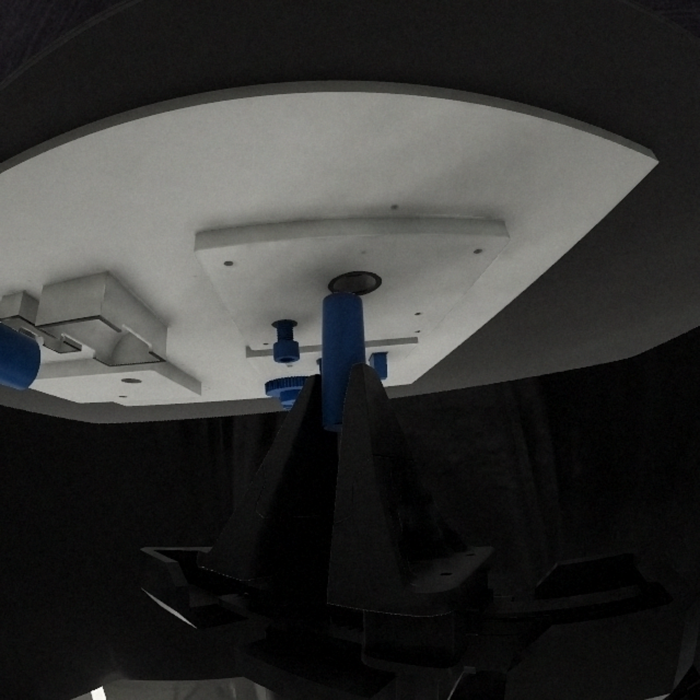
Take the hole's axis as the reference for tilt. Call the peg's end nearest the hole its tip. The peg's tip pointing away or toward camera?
away
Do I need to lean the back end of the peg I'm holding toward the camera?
No.
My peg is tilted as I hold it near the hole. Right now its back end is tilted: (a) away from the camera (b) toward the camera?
b
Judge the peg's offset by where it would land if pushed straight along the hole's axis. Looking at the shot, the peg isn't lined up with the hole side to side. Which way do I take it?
Right
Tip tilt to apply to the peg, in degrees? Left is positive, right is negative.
+5°
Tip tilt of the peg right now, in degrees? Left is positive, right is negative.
-5°
